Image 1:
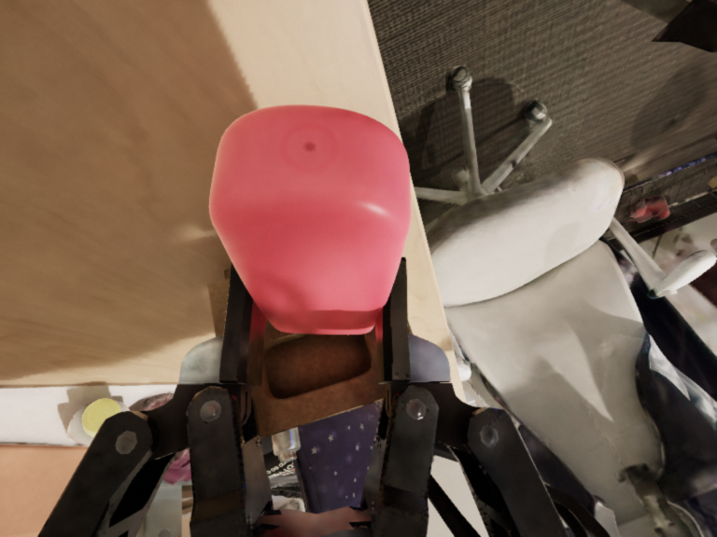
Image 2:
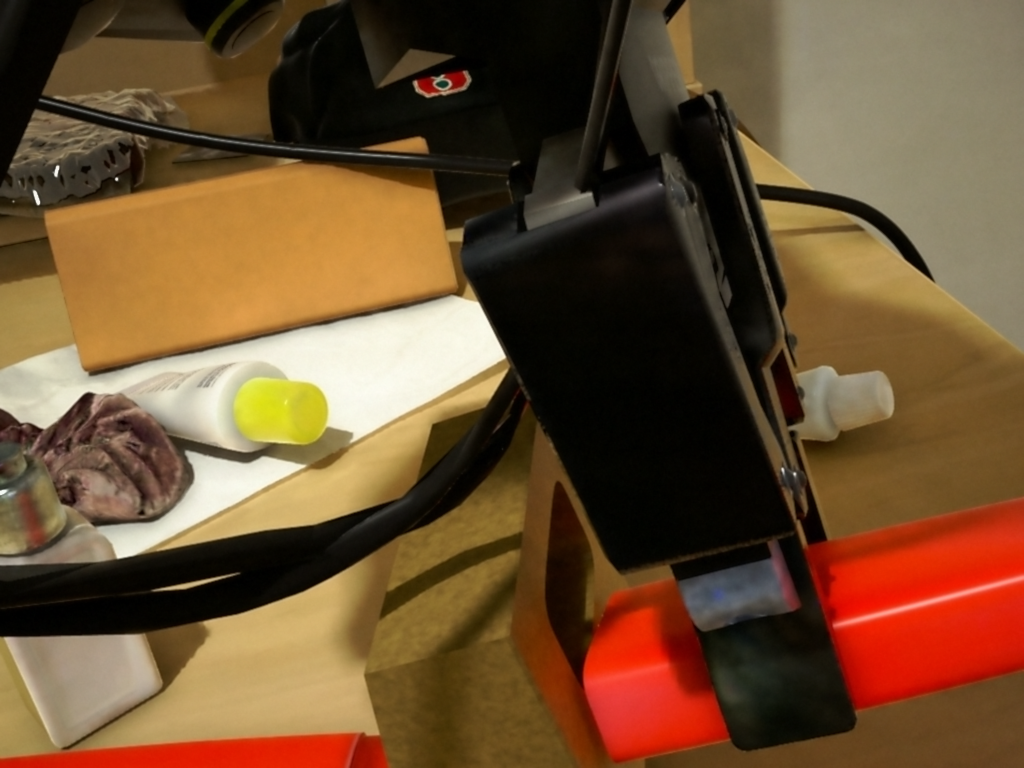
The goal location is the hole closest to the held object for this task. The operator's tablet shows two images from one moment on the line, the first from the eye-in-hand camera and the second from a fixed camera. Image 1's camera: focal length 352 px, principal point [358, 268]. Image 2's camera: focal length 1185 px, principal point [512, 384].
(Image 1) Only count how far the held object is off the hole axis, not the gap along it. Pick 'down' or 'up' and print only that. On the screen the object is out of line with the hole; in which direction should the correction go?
down

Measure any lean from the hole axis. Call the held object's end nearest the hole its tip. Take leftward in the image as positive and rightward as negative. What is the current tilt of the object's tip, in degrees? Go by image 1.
3.0°

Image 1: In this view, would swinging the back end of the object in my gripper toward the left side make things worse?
No

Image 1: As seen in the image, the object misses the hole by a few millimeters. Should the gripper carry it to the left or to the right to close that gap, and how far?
To the left, 3.3 mm

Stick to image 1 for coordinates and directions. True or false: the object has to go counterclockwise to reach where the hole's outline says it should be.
True.

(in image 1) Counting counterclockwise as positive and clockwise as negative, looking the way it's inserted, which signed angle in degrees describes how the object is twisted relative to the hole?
-17.3°
